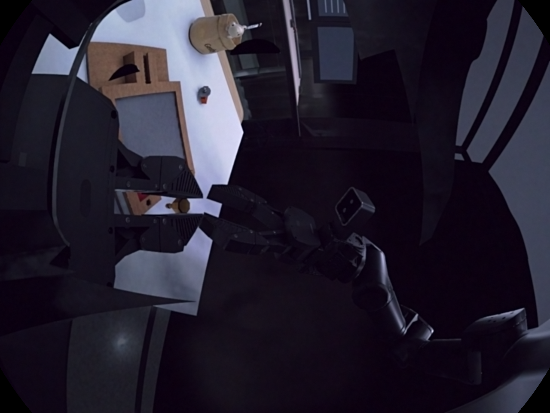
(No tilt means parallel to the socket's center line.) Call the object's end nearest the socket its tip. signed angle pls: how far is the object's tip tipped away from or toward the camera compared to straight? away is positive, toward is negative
+19°
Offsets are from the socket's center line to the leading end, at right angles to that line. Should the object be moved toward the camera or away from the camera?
away from the camera
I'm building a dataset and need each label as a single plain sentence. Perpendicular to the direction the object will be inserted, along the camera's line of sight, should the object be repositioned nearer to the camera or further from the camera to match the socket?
It should be repositioned further from the camera.
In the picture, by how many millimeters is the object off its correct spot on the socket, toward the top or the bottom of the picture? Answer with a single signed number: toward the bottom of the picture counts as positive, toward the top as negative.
+2.9 mm
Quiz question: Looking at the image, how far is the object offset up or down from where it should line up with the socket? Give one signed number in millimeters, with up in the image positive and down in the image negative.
-2.9 mm
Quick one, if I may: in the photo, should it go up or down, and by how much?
Up, 2.9 mm
